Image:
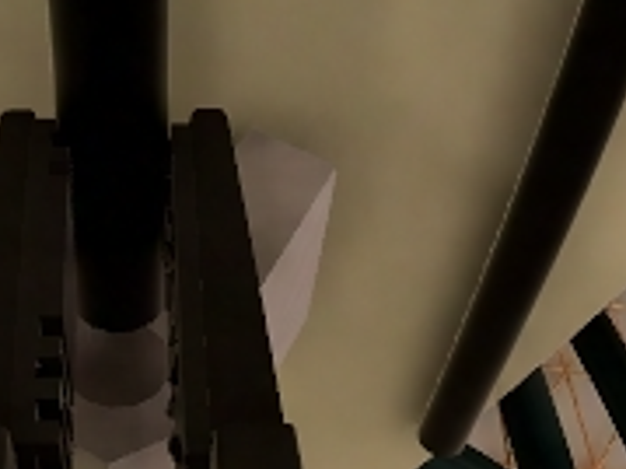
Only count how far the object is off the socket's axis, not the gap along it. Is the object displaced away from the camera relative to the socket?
Yes

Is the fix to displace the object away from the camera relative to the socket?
No

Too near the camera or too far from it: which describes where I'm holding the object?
Too far from it.

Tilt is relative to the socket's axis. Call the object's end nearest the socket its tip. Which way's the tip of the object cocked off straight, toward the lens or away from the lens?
Toward

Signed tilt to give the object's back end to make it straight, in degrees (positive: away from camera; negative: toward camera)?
-2°

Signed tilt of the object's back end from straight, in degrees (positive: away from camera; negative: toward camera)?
+2°
